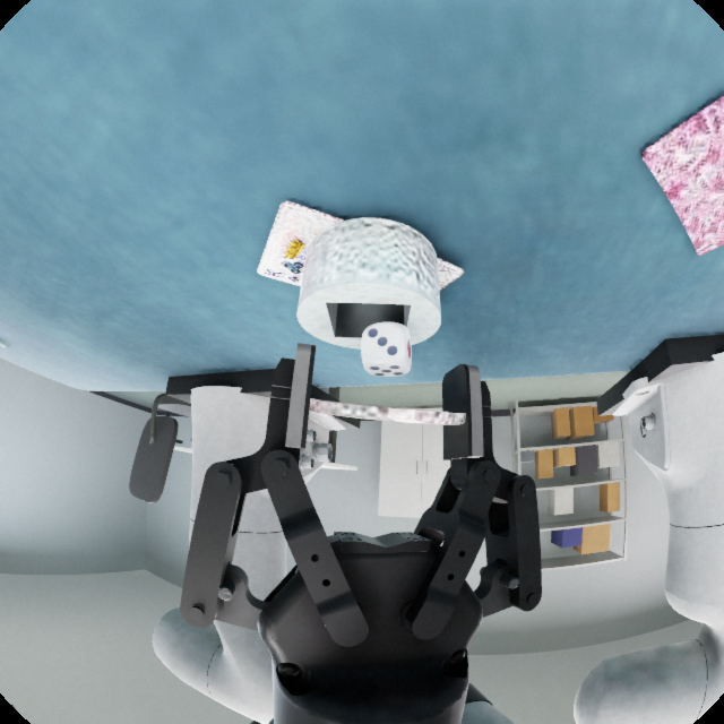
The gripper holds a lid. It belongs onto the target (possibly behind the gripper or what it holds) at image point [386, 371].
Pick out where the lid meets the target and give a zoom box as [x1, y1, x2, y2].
[300, 260, 510, 470]
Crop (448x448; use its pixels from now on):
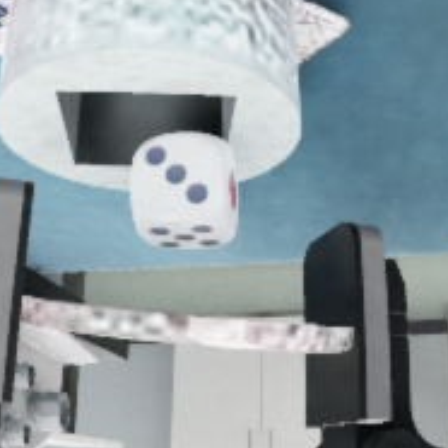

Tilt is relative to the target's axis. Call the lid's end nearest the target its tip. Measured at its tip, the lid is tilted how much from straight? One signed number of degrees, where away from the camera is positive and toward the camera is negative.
-13°

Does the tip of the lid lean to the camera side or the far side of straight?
It leans to the camera side, by 13°.

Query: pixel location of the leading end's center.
[184, 313]

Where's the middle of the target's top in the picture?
[185, 237]

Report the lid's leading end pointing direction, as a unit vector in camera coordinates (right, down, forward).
[0.10, -0.99, 0.12]

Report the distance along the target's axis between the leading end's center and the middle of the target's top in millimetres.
14 mm

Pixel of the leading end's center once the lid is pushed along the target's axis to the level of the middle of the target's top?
[186, 238]

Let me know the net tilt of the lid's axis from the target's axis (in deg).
13

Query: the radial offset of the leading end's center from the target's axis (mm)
1
